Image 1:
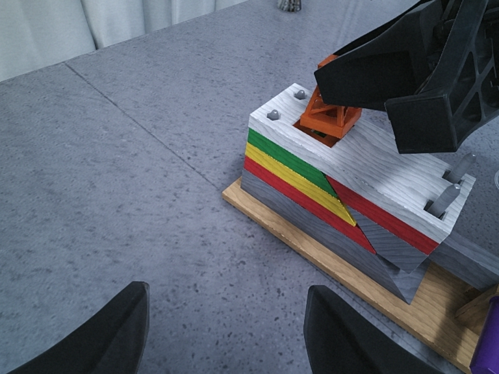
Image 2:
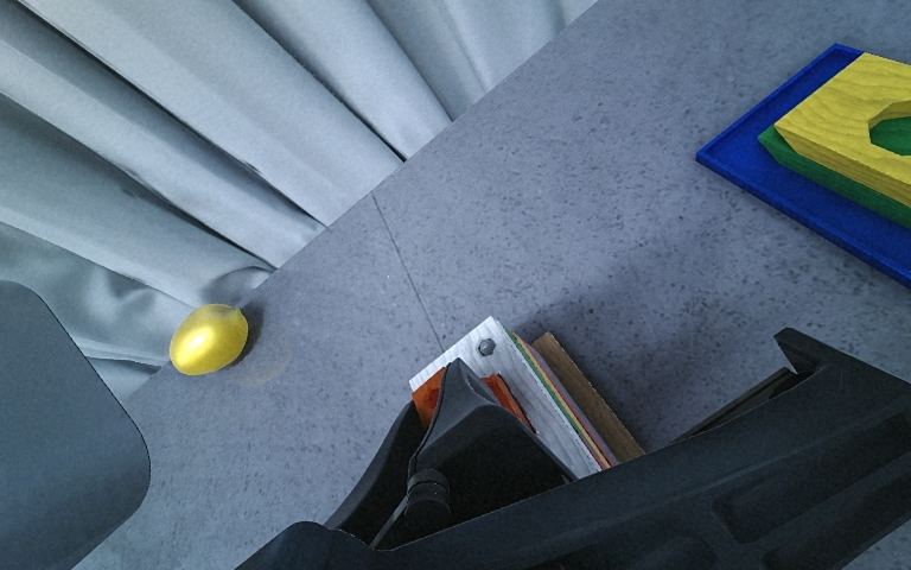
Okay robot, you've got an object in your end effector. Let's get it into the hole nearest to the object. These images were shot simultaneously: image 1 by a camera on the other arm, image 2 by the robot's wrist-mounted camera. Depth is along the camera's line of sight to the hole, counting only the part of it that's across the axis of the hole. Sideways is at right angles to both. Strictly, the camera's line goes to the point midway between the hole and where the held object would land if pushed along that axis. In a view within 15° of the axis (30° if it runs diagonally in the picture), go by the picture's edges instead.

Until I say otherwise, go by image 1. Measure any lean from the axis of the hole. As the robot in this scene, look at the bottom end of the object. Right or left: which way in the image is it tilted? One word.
right

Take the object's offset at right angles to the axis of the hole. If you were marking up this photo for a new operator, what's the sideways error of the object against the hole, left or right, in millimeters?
Right, 4.0 mm

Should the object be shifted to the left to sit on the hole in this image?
Yes

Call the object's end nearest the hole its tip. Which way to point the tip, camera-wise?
Away from the camera.

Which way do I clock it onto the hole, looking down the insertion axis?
Clockwise

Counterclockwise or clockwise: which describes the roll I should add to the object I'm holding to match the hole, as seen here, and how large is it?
Clockwise, 2°.

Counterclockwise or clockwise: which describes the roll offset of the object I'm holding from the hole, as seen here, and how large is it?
Counterclockwise, 2°.
